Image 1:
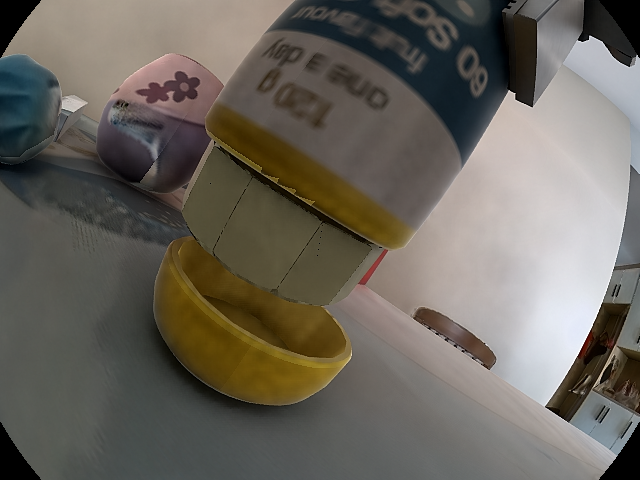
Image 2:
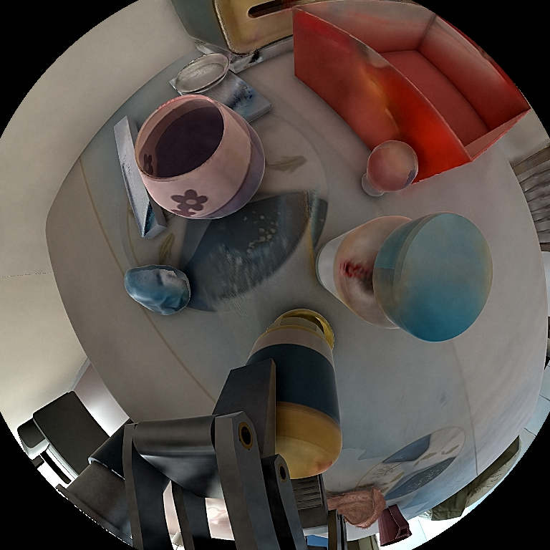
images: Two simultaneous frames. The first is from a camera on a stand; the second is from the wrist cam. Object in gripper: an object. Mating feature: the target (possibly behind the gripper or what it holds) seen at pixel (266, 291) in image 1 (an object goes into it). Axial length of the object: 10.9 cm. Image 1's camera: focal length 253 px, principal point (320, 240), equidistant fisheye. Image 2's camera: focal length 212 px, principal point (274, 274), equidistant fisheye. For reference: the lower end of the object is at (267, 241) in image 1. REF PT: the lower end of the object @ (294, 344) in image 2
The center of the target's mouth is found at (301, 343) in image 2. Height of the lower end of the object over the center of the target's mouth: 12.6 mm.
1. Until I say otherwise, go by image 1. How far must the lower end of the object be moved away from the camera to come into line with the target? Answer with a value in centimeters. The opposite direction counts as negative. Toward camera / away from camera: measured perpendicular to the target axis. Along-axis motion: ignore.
-0.1

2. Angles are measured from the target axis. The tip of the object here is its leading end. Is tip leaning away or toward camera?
away

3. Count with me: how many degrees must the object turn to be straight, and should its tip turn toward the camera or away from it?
12 degrees, toward the camera.

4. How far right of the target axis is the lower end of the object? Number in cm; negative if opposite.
-0.8

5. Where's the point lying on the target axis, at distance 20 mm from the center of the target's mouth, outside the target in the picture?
(303, 234)

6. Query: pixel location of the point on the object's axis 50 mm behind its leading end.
(366, 94)

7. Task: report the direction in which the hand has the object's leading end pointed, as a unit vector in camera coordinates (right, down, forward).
[-0.56, 0.79, 0.25]

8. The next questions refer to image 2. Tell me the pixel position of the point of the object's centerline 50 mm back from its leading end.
(288, 385)

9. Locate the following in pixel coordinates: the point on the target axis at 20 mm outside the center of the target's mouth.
(302, 352)

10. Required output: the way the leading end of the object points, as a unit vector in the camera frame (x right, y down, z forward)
[0.15, -0.26, 0.95]

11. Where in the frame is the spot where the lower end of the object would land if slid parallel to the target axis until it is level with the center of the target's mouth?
(294, 339)

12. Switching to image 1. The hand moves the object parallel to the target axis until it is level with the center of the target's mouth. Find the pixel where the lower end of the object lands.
(245, 277)

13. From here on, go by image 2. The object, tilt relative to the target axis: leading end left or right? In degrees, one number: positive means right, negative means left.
+6

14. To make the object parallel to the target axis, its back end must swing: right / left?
right

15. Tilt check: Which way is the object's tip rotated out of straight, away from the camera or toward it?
The tip is rotated 11° toward the camera.
